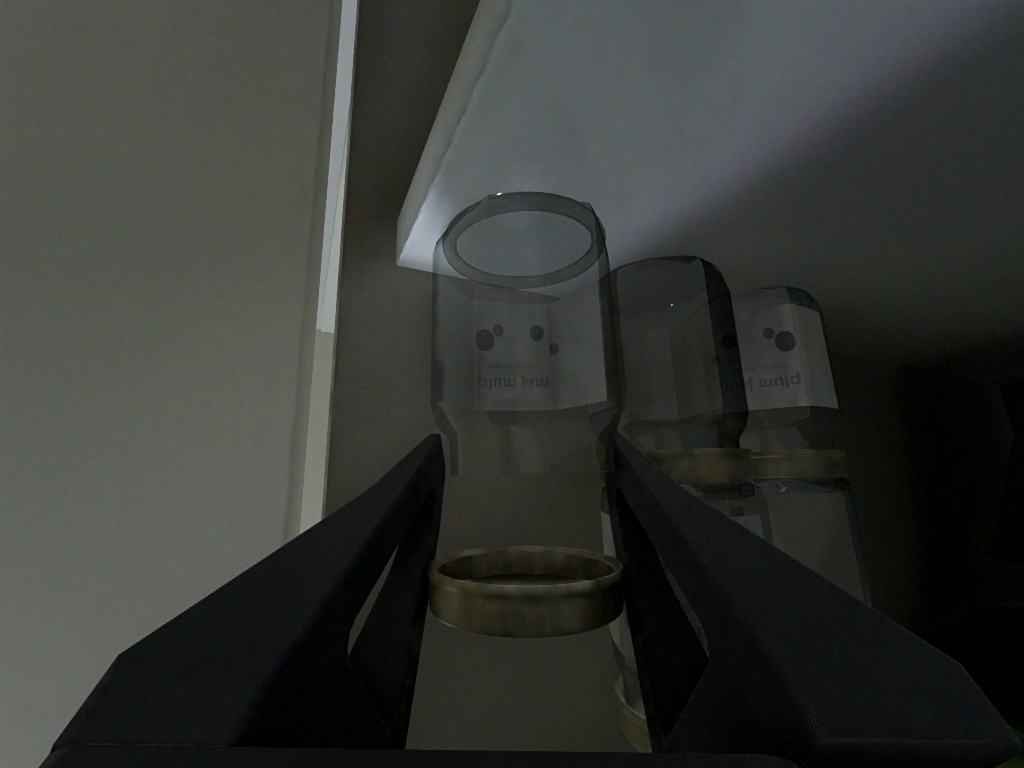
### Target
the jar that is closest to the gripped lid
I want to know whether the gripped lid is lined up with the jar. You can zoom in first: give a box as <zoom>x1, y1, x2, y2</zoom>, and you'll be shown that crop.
<zoom>380, 390, 660, 670</zoom>
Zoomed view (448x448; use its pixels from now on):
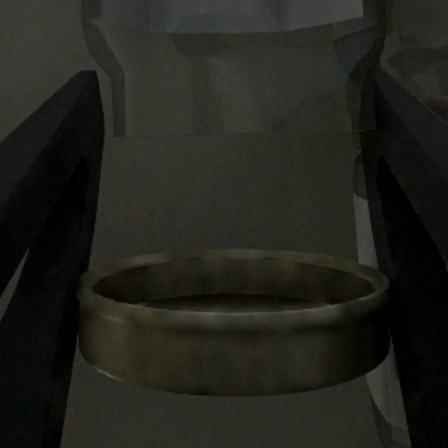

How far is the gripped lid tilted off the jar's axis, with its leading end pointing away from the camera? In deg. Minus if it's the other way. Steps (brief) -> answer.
If it were straight, the gripped lid would be seen about 101° from end-on
It's seen about 101° from end-on
Its tail end leans 101 - 101 = 0°
Answer: 0

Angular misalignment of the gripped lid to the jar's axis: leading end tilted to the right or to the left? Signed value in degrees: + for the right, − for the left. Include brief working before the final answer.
Leading end at (232,273)
10 mm back along its center line: (233,343)
If it were straight, that would be at (234,343)
The difference has a component of 1.3 px to the left
At about 6.54 px/mm, that's 1.3 / 6.54 = 0.2 mm
Its tail end leans asin(0.2 / 10) = 1° that way, so its leading end points to the right
Answer: 1

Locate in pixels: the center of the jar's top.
(243,134)

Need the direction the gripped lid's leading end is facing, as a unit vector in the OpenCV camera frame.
[0.00, -0.98, 0.21]

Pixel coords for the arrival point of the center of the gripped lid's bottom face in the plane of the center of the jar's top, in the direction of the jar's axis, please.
(228,134)

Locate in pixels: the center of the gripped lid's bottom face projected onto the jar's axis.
(248,276)
